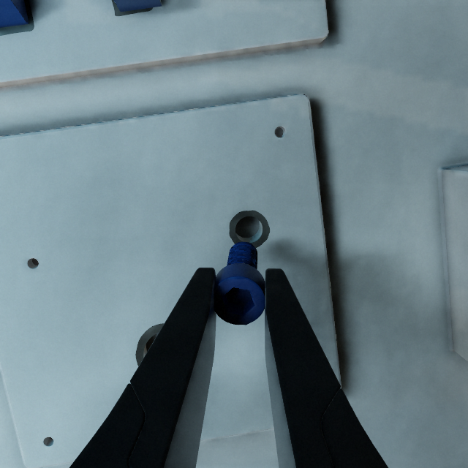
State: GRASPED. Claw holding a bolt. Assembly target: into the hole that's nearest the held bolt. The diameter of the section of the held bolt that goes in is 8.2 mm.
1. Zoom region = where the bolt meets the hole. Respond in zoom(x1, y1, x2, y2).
zoom(170, 200, 300, 330)
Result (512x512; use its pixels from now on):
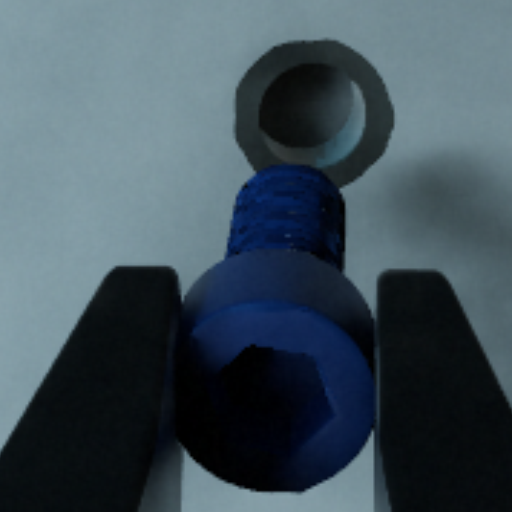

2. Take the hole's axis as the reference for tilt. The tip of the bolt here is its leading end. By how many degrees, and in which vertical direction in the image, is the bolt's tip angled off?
10° up

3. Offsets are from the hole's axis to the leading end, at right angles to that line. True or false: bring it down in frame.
False

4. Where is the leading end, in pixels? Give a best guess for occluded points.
(289, 213)

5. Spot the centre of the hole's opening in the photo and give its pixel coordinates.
(312, 116)

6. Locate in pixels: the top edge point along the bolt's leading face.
(289, 159)

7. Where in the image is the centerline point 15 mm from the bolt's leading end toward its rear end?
(280, 301)

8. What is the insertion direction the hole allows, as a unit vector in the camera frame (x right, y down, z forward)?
[-0.06, -0.17, 0.98]

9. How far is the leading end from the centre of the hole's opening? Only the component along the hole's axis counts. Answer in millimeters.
Hard to tell from nearly end-on: about 6 to 23 mm. A look from the side would settle it.

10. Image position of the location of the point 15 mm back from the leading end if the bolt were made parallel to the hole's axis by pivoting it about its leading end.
(308, 263)

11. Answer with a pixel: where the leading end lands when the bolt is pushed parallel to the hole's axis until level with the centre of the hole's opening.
(272, 168)
